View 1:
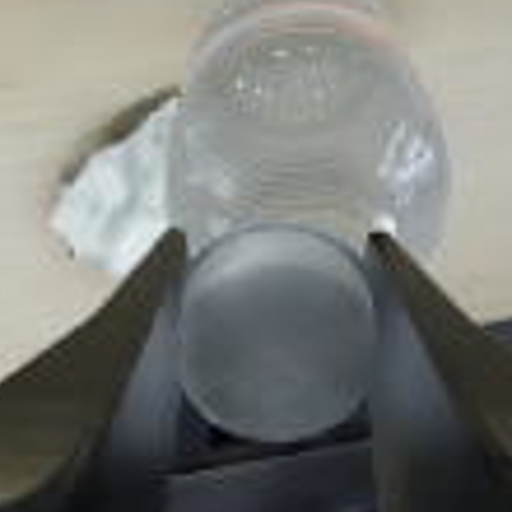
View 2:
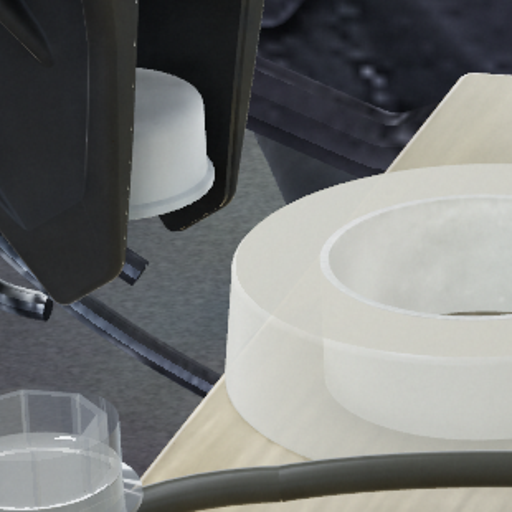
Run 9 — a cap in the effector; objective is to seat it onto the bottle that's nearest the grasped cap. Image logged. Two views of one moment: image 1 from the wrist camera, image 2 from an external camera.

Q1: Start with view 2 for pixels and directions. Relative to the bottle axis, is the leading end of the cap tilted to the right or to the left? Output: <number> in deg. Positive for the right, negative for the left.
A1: -1
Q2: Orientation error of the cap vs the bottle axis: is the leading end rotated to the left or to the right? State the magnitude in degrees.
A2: Left, 1°
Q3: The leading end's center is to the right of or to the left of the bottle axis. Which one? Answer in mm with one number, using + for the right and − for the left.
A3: 13
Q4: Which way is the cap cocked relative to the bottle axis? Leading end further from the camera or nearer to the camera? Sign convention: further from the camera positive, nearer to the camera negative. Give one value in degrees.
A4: 1
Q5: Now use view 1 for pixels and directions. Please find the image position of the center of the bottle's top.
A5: [317, 278]
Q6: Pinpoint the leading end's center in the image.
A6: [276, 316]
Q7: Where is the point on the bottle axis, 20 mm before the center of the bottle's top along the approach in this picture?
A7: [322, 334]
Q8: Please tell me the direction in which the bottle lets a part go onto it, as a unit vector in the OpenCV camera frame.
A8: [0.07, -0.39, 0.92]
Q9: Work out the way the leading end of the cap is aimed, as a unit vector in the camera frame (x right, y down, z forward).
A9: [0.07, -0.37, 0.93]
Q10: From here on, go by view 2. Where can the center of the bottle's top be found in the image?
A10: [28, 420]
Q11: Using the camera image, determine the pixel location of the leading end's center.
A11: [109, 182]
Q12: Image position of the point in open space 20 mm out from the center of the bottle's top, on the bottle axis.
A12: [19, 289]
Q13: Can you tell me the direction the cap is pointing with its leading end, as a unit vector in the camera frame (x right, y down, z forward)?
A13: [0.04, 0.93, 0.36]
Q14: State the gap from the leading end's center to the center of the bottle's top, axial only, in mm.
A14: 35 mm
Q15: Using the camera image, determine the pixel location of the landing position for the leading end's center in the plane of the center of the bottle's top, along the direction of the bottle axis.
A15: [123, 414]
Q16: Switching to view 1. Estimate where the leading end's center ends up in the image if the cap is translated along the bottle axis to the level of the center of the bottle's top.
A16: [274, 219]
